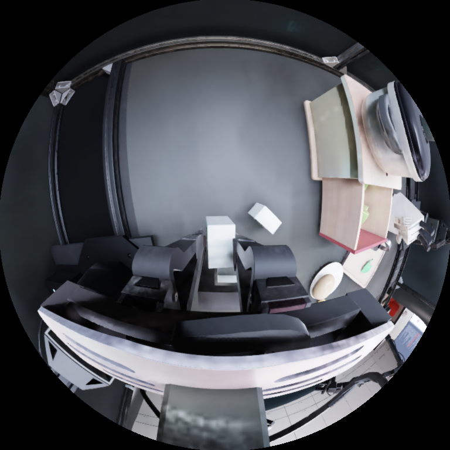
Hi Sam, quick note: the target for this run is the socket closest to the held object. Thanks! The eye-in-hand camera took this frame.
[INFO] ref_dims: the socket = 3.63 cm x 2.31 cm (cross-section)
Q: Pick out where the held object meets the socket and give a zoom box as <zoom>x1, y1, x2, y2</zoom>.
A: <zoom>170, 210, 270, 310</zoom>
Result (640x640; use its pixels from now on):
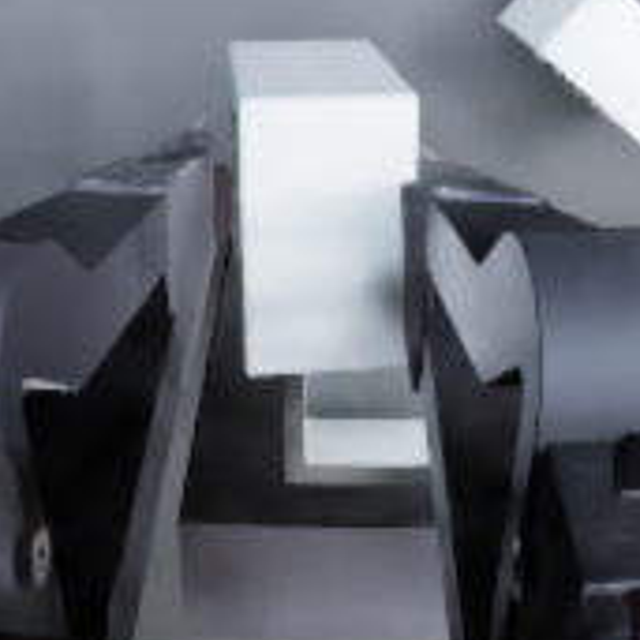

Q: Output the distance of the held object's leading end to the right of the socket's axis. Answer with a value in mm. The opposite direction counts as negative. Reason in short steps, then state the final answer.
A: Leading end at (312, 314), socket at (380, 396)
Gap along the axis ≈ 14.6 mm
Pushed straight in, it lands at (310, 401)
Its miss has a component of 70.2 px to the left
Scale that way ≈ 6.73 px/mm
Offset = 70.2 / 6.73 = 10.4 mm
Answer: -10.4

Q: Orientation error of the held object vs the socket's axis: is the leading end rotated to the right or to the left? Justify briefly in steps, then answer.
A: Leading end at (312, 314)
30 mm back along its center line: (312, 110)
If it were straight, that would be at (318, 110)
The difference has a component of 6.5 px to the left
At about 7.58 px/mm, that's 6.5 / 7.58 = 0.9 mm
Its back end leans asin(0.9 / 30) = 2° that way, so its leading end points to the right
Answer: Right

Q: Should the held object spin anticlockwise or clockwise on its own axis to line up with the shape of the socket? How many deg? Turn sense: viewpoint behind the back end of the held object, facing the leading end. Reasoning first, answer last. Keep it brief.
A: Across its leading end, its midline runs from (239, 318) to (384, 310)
Matched to the socket, that would run from (239, 314) to (385, 314)
So it's rolled about 7° anticlockwise
Answer: 7 degrees clockwise

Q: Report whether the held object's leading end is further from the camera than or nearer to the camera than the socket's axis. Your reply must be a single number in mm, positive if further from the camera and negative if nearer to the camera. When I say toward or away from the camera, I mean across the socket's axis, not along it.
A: -2.4

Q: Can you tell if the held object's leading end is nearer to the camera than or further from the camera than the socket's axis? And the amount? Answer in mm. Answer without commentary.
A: 2.4 mm nearer

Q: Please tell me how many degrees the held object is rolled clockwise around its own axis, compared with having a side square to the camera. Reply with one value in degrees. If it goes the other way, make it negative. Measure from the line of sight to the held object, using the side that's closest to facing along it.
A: -7
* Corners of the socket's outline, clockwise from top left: (304, 337), (442, 339), (474, 464), (302, 464)
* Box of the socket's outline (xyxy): [302, 337, 474, 464]
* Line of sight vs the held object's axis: 63 degrees
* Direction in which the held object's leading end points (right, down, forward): [-0.01, 0.97, 0.25]
